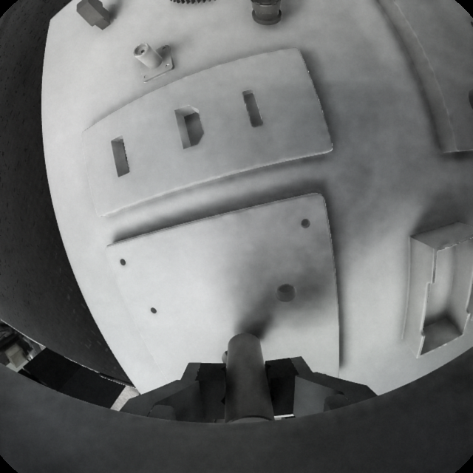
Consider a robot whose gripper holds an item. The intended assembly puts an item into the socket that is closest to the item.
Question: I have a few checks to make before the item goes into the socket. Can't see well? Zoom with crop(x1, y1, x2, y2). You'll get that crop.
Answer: crop(130, 260, 320, 450)
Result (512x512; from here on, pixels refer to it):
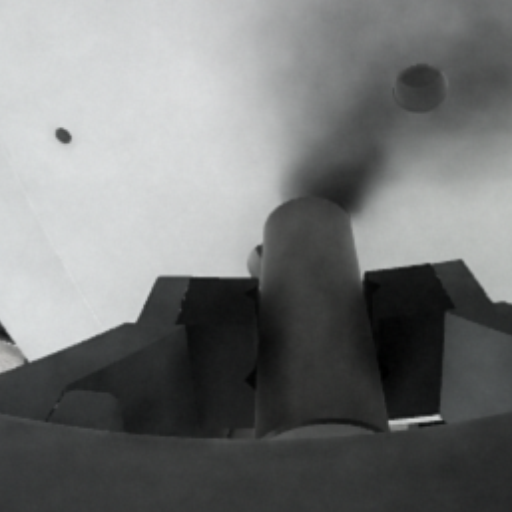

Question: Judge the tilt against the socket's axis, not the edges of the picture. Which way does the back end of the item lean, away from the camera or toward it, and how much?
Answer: Toward the camera, 8 degrees.

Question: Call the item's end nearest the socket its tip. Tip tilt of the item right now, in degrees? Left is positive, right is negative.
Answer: +8°

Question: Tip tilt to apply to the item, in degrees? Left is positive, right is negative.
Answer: -8°

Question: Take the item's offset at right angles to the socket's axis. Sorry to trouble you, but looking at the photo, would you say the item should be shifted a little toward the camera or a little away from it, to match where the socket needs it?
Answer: away
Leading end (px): (307, 231)
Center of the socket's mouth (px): (289, 269)
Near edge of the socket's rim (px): (295, 240)
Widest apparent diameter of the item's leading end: 88 px
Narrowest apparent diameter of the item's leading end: 69 px
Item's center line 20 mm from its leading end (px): (312, 303)
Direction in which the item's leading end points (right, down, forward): [-0.01, -0.12, 0.99]

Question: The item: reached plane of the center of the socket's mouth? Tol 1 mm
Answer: No
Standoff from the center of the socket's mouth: 6 mm
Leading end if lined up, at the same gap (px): (285, 288)
